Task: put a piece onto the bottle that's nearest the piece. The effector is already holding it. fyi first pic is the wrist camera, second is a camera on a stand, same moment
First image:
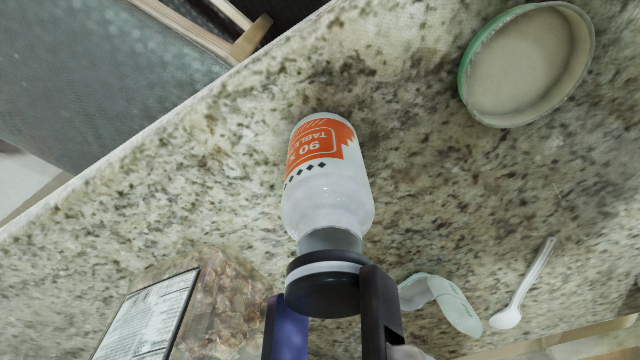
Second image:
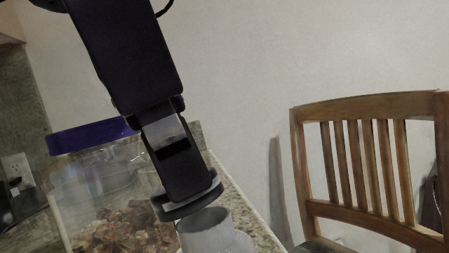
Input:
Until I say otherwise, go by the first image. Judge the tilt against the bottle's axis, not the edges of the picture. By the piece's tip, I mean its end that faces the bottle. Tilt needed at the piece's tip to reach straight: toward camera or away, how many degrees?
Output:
Away, 10°
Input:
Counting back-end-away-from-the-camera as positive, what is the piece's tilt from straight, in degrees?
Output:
10 degrees
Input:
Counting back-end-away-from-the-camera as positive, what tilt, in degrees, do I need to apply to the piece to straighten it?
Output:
-10 degrees
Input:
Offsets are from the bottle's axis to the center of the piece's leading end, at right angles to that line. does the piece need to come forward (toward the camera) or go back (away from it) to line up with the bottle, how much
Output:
forward, 4 mm
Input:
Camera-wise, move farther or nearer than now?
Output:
Nearer
